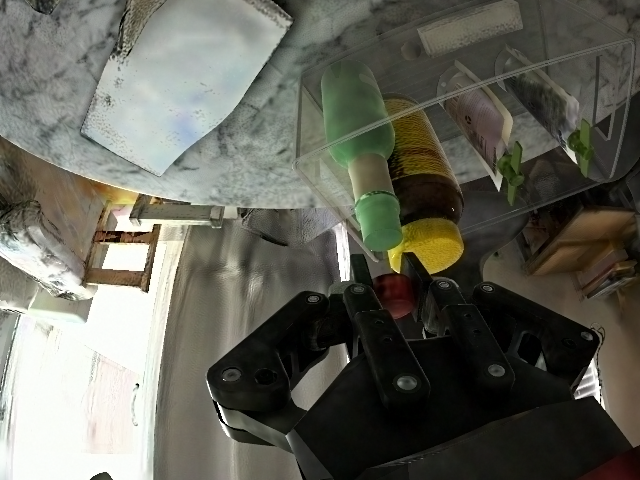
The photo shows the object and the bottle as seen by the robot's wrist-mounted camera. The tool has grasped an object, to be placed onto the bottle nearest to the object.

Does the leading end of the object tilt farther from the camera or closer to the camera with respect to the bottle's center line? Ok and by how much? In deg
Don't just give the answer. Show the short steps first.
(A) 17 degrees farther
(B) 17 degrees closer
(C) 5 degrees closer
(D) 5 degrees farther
Leading end at [387, 286]
10 mm back along its center line: [390, 304]
If it were straight, that would be at [390, 304]
The difference has a component of 0.7 px closer to the camera
At about 0.78 px/mm, that's 0.7 / 0.78 = 0.9 mm
Its rear end leans asin(0.9 / 10) = 5° that way, so its leading end points farther from the camera
So: D
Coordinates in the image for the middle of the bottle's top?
[383, 240]
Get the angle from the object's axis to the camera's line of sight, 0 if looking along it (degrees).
60
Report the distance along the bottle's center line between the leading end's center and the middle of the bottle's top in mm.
26.6 mm
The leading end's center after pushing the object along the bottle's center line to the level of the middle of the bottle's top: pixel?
[379, 241]
